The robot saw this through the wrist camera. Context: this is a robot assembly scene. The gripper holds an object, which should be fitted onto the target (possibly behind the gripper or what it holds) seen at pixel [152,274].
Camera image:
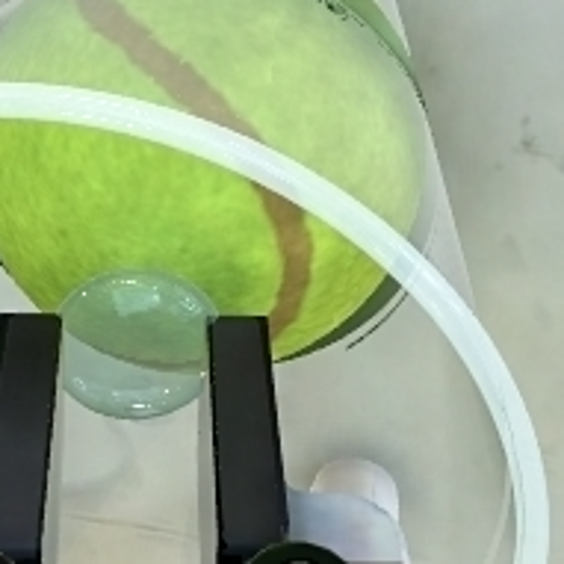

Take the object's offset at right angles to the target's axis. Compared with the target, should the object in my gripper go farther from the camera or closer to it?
It should go closer to the camera.

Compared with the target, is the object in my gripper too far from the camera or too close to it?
It's too far from the camera.

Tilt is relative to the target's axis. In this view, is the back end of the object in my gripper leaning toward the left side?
No

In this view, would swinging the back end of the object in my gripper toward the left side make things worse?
No
